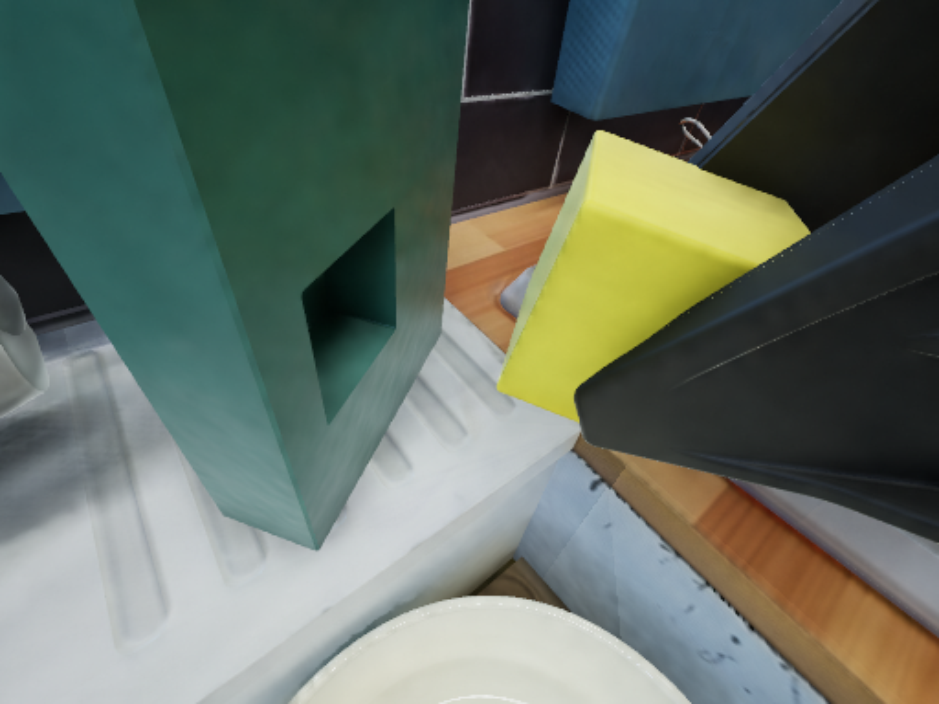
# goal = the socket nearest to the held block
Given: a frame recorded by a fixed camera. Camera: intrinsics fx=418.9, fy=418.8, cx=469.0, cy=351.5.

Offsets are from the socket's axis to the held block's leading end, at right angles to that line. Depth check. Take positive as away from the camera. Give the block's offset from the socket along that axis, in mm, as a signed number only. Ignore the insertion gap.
-10.6

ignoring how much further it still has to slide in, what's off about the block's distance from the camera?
it's too close

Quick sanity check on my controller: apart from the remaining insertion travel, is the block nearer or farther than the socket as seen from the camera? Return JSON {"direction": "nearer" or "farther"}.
{"direction": "nearer"}

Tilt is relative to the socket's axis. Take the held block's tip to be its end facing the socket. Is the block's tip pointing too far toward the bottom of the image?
No

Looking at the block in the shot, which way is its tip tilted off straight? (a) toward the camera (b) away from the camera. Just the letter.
a

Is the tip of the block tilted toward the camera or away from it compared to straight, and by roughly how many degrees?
Toward the camera, 6°

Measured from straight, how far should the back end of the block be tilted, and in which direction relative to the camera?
6°, toward the camera

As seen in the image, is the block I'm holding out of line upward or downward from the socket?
upward

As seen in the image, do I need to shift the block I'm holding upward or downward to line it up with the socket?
downward

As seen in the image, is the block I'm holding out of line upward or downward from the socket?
upward
